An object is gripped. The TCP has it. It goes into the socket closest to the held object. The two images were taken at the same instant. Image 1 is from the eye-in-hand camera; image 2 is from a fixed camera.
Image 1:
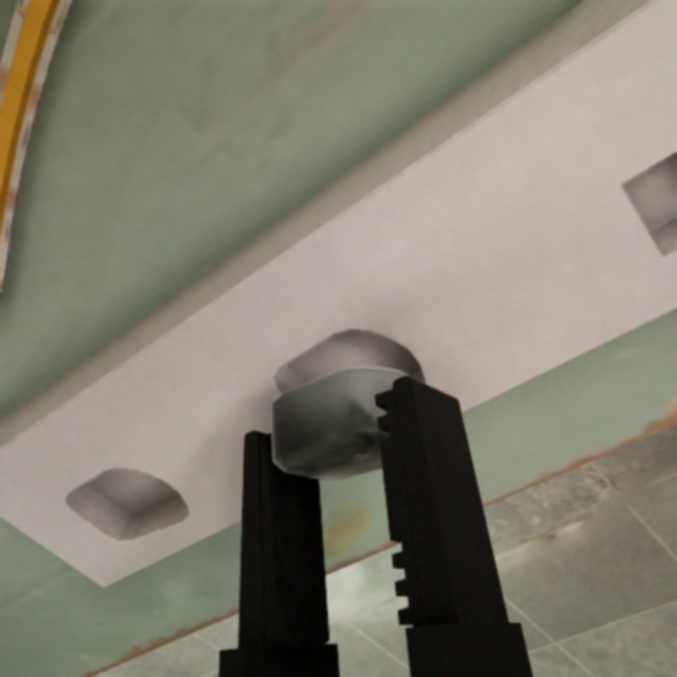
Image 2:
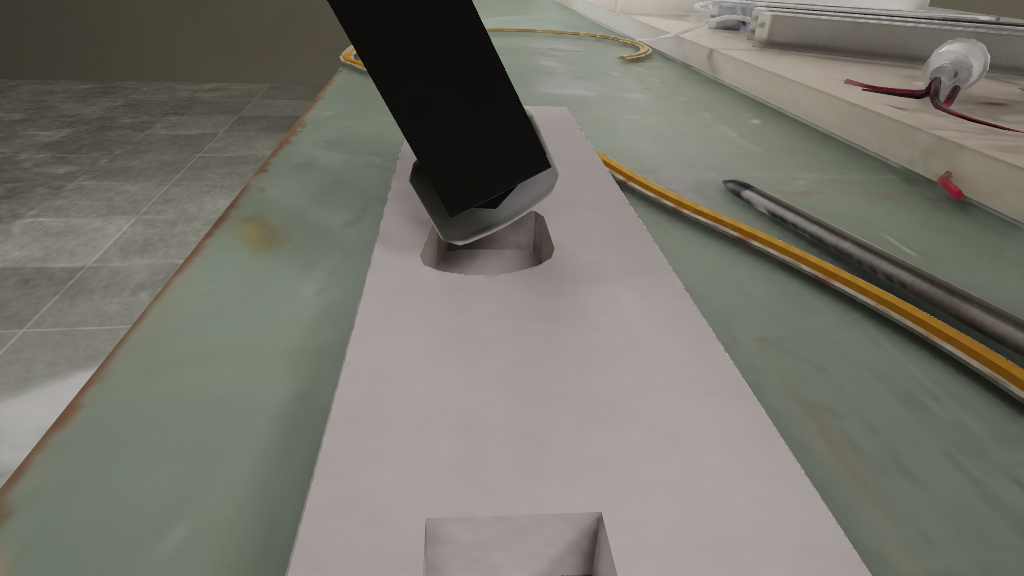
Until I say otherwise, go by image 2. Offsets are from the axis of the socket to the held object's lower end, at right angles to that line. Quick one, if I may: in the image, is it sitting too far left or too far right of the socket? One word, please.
right
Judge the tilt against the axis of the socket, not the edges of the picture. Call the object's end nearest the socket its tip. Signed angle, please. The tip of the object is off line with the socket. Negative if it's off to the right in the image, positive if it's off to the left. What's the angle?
-29°
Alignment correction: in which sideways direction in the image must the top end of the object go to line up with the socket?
Right
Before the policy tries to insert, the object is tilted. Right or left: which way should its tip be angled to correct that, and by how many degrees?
Left, 29 degrees
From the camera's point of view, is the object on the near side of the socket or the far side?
The near side.
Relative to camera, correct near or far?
Far
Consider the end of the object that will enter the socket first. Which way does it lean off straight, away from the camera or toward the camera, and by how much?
Toward the camera, 9°
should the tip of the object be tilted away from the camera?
yes
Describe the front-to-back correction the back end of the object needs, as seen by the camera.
Leaning toward the camera
